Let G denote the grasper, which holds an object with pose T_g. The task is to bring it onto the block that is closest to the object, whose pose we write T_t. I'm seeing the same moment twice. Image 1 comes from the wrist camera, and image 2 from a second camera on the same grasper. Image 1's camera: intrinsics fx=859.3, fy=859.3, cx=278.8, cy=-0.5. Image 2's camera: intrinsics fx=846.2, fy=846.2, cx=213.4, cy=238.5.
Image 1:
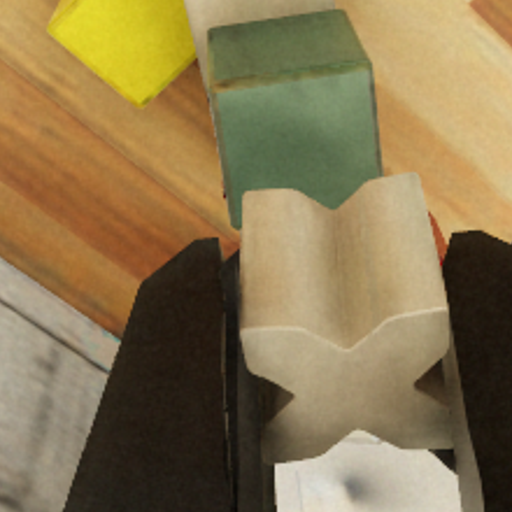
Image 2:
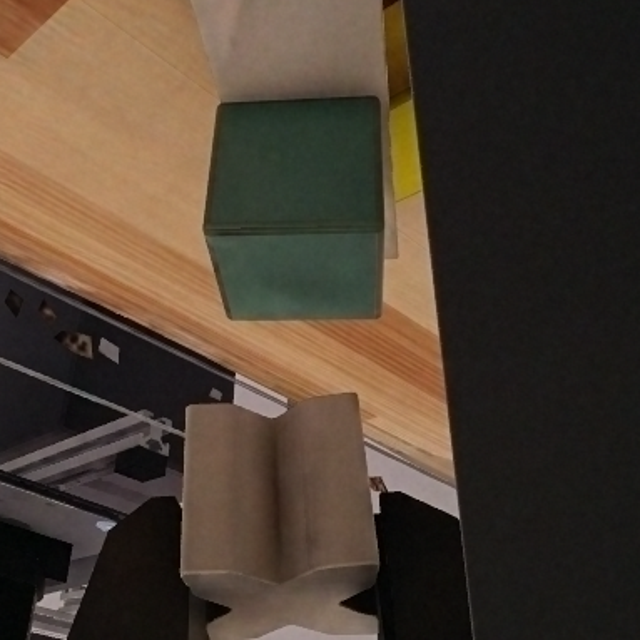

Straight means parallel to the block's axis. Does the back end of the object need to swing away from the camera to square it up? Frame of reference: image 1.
No
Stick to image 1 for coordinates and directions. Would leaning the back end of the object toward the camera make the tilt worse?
No
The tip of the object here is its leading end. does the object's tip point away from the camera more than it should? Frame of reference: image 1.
no
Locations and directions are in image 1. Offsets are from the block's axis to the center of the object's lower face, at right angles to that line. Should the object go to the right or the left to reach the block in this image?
The left
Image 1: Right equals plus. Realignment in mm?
-2.2 mm
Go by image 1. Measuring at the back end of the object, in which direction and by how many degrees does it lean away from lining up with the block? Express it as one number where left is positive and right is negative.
+6.0°
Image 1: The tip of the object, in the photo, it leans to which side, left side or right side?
right
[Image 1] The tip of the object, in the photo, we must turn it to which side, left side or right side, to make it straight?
left
